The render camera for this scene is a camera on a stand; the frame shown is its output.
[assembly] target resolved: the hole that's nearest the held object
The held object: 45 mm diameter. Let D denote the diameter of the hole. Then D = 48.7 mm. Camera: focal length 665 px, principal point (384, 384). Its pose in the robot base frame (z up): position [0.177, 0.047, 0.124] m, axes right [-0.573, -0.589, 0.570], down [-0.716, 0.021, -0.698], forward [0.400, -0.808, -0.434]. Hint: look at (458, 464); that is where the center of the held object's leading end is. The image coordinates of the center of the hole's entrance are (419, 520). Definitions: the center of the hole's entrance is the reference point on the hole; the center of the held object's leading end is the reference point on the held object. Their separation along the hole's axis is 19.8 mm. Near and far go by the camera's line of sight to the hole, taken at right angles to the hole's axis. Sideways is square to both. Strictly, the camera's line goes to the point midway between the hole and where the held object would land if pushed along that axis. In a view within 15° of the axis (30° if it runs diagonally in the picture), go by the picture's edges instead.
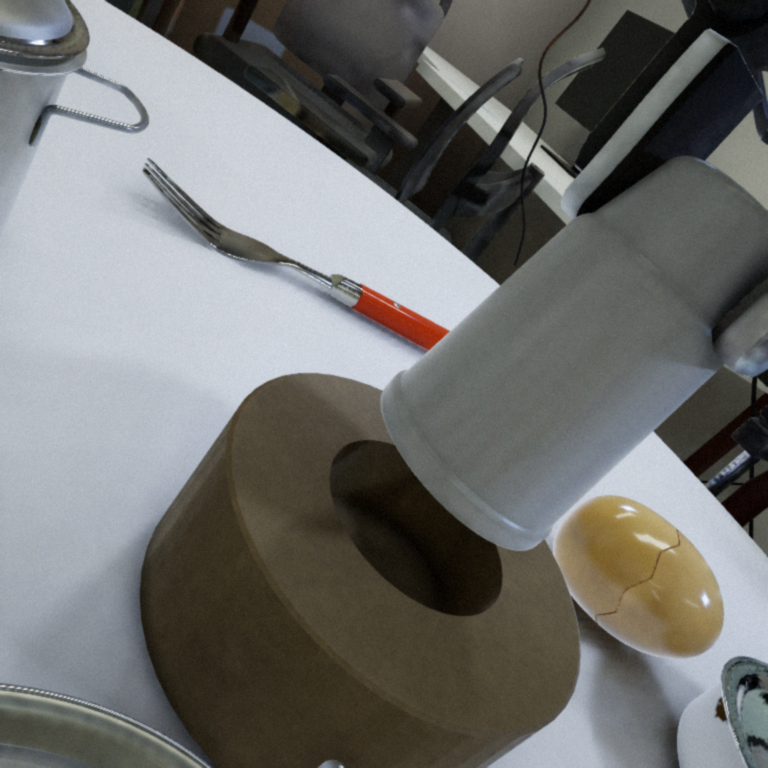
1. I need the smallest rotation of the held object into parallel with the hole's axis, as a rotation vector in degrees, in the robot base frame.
[-7, 1, 0]

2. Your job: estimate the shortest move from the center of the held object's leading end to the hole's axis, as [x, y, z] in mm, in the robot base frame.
[-0.9, -5.6, 0.0]

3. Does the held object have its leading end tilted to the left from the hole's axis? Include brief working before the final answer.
Leading end at (458, 464)
50 mm back along its center line: (644, 292)
If it were straight, that would be at (631, 282)
The difference has a component of 16.1 px to the right
At about 5.6 px/mm, that's 16.1 / 5.6 = 2.9 mm
Its tail end leans asin(2.9 / 50) = 3° that way, so its leading end points to the left
Answer: Yes

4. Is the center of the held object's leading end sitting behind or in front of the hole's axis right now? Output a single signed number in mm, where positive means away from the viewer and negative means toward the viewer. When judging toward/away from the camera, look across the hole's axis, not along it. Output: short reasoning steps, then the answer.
Leading end at (458, 464), hole at (419, 520)
Gap along the axis ≈ 19.8 mm
Pushed straight in, it lands at (403, 521)
Its miss has a component of 12.4 px toward the viewer
Scale that way ≈ 2.41 px/mm
Offset = 12.4 / 2.41 = 5.1 mm
Answer: -5.1

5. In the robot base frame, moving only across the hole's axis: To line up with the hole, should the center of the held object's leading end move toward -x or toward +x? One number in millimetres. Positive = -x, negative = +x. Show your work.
Move to the right ≈ 2.4 mm, along [-0.96, -0.27, 0.00]
Move away from the viewer ≈ 5.1 mm, along [0.27, -0.96, 0.00]
x: 2.4 × -0.96 + 5.1 × 0.27 = -0.9 mm
Answer: 0.9

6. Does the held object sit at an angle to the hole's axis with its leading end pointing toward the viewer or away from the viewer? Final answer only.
Toward

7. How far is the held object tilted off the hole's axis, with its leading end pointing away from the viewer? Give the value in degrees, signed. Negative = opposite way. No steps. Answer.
-7
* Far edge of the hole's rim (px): (453, 483)
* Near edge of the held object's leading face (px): (428, 495)
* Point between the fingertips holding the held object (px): (649, 289)
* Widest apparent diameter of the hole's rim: 218 px
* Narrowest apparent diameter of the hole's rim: 116 px
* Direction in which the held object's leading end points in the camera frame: [-0.65, 0.68, 0.34]
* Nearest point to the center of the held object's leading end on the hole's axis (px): (473, 464)
